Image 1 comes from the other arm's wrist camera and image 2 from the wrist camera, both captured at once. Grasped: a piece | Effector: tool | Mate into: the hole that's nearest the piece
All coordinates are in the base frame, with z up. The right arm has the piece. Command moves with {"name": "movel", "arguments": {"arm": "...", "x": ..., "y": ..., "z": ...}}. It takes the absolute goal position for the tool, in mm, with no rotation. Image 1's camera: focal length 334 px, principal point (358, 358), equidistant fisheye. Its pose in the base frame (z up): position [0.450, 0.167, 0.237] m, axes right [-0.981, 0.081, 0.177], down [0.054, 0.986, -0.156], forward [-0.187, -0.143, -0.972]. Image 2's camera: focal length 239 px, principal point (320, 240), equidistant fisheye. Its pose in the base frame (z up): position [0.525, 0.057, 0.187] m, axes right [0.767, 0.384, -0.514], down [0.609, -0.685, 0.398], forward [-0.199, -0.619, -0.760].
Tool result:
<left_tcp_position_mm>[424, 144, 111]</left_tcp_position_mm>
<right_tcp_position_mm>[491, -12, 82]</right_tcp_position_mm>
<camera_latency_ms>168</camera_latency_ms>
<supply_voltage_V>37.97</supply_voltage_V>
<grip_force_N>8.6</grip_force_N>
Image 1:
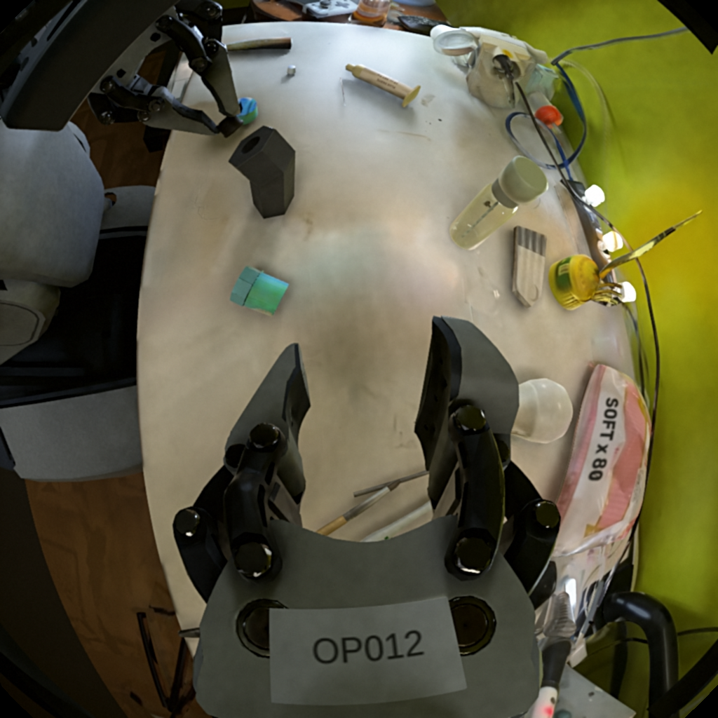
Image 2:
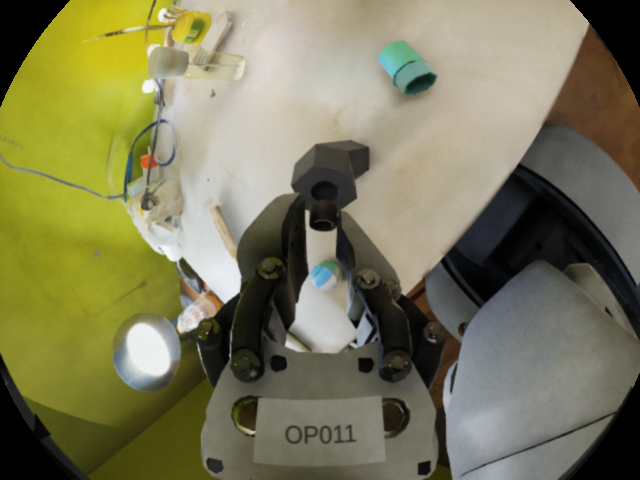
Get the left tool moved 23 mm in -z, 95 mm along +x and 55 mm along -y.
{"name": "movel", "arguments": {"arm": "left", "x": 519, "y": 89, "z": 88}}
